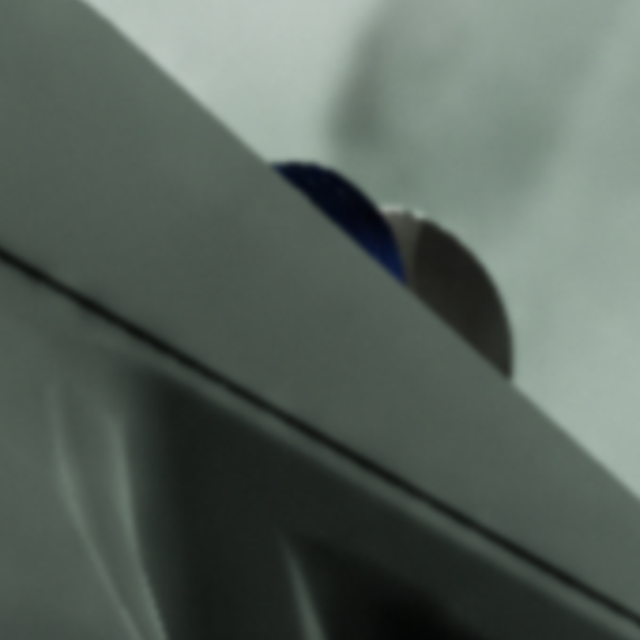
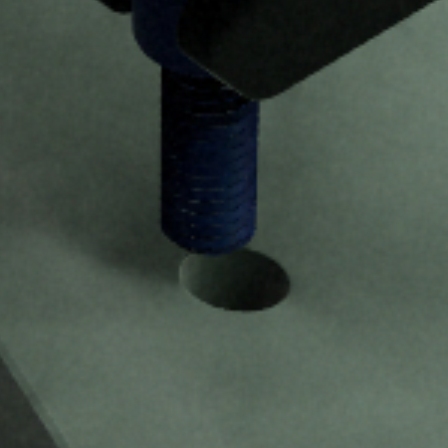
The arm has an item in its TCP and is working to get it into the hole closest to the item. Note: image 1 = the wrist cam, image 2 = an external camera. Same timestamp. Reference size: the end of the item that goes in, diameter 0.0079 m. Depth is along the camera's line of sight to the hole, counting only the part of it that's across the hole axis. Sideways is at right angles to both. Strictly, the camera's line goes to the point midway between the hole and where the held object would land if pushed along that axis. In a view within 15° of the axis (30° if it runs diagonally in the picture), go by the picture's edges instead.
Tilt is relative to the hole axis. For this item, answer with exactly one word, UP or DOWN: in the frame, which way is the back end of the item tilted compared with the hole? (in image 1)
UP

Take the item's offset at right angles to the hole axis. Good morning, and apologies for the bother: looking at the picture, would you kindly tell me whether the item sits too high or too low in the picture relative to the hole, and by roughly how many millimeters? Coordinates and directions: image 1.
Too high, by 3 mm

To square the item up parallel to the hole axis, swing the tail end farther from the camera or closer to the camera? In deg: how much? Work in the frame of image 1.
closer, 3 degrees
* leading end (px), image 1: [302, 283]
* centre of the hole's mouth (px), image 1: [385, 342]
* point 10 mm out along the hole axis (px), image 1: [265, 400]
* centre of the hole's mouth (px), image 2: [234, 277]
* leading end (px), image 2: [207, 226]
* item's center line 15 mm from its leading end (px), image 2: [210, 81]
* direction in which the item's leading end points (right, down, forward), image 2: [0.03, 0.84, 0.55]
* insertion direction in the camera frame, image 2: [-0.08, 0.88, 0.47]
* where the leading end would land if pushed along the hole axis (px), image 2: [200, 277]
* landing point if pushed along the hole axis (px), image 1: [362, 258]
